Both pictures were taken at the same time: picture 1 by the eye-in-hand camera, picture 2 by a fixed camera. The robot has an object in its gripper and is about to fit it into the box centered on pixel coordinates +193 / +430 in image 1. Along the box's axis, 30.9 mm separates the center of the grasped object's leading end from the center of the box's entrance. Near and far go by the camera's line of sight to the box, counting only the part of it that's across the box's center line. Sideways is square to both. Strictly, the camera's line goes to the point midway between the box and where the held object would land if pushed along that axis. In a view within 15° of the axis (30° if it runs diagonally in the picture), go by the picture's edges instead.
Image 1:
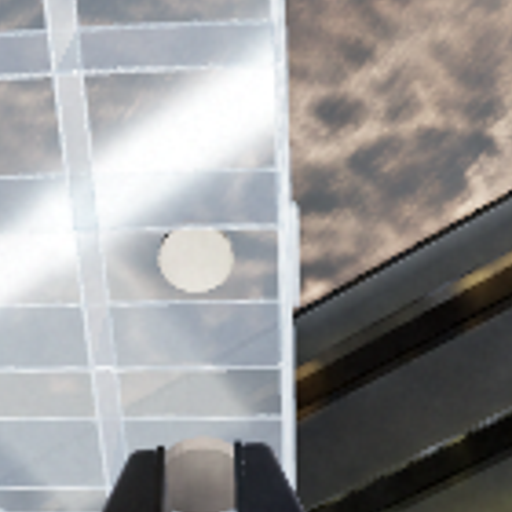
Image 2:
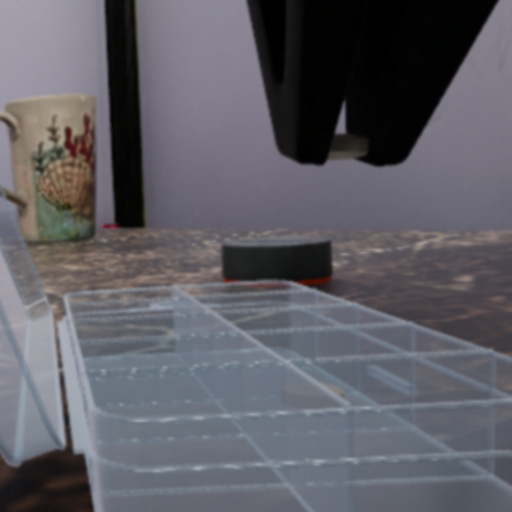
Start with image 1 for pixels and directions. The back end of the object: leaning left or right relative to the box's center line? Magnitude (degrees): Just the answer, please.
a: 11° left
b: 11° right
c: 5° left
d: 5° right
d

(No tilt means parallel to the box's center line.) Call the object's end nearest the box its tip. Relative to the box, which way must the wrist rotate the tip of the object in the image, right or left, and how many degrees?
Right, 5 degrees

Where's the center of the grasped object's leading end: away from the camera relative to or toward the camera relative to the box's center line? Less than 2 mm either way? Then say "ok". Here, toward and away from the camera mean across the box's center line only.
toward
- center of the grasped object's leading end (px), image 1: [201, 465]
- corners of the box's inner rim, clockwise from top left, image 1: [94, 371], [283, 368], [285, 485], [110, 486]
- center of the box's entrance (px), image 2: [354, 341]
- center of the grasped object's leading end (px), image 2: [333, 159]
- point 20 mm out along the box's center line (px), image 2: [351, 222]
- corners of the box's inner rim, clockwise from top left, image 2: [244, 332], [411, 323], [488, 351], [286, 361]
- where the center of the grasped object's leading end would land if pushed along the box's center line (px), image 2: [337, 321]
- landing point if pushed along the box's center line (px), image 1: [213, 337]

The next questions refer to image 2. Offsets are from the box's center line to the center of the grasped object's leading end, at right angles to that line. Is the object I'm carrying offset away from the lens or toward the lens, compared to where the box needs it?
It's offset away from the lens.

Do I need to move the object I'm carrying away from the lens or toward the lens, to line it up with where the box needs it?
I need to move it toward the lens.

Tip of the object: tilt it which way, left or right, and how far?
5° to the right

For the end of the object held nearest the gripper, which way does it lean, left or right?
right
